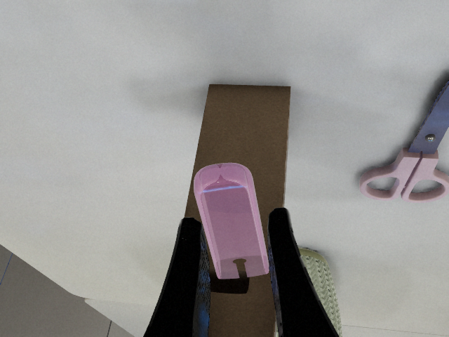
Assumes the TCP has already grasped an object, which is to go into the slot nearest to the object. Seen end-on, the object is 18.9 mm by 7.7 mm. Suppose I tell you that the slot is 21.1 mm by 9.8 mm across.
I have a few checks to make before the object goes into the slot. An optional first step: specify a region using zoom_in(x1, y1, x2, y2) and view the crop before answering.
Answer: zoom_in(190, 157, 370, 337)
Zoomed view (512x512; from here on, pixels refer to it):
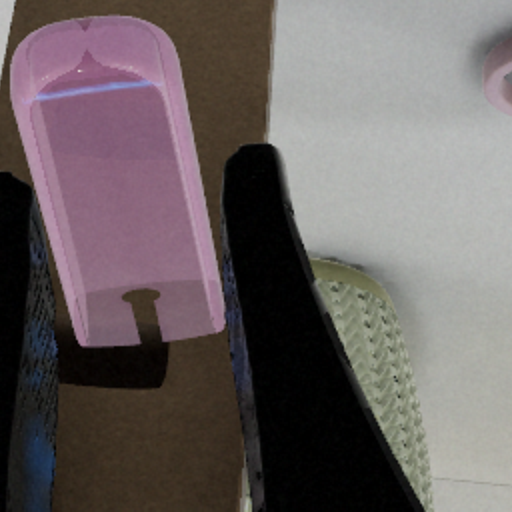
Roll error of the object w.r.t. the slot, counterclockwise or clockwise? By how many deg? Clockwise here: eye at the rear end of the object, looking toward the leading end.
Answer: counterclockwise, 12°
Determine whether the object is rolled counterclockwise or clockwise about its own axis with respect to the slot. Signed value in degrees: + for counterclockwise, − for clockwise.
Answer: +12
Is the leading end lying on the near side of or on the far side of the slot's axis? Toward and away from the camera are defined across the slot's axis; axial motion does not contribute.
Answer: near side
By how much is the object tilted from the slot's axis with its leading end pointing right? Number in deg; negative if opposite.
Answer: +1
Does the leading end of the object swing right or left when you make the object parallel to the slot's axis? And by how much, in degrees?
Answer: left, 1°
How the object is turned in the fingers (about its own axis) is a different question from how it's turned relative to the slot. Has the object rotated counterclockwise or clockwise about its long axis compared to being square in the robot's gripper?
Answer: counterclockwise
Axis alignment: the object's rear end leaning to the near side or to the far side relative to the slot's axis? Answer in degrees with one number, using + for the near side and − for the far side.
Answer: +1
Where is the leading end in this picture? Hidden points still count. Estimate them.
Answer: [149, 312]
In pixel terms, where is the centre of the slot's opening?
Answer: [91, 350]
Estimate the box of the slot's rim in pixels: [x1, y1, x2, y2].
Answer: [14, 313, 168, 389]
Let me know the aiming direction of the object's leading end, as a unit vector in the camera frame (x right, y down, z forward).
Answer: [0.10, 0.50, 0.86]
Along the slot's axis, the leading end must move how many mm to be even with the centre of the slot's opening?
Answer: 16.3 mm
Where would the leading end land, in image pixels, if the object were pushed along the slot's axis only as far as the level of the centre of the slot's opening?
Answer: [156, 353]
